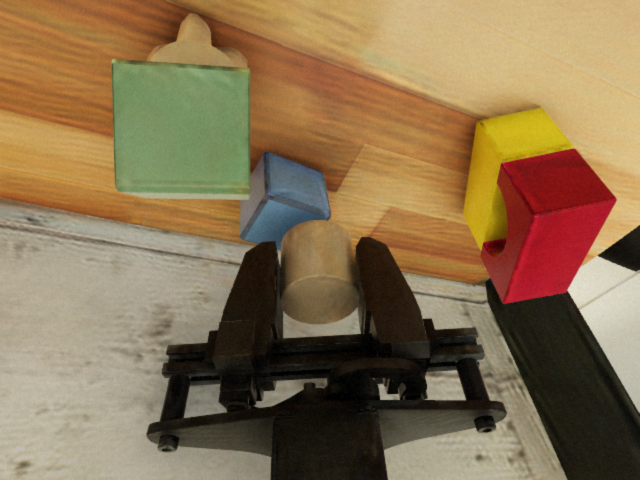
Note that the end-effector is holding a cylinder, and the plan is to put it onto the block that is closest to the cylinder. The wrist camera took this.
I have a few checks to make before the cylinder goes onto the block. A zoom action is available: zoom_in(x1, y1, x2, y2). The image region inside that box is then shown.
zoom_in(160, 110, 420, 370)
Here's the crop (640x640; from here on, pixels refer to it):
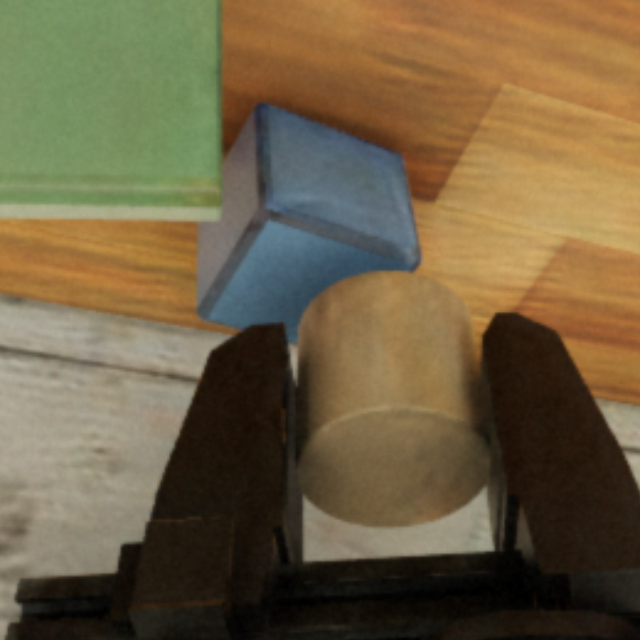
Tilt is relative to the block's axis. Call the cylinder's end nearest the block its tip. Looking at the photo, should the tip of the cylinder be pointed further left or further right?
It should be pointed further left.
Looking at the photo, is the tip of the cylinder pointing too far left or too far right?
It's pointing too far right.
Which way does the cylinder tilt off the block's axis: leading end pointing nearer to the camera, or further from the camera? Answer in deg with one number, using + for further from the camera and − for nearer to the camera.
5
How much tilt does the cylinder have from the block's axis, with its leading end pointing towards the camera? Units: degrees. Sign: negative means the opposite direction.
-5
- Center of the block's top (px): [308, 291]
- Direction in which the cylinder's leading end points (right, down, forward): [-0.05, -0.70, 0.71]
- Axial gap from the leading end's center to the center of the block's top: 9.9 mm
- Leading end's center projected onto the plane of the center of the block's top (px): [379, 290]
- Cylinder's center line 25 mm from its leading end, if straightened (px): [404, 459]
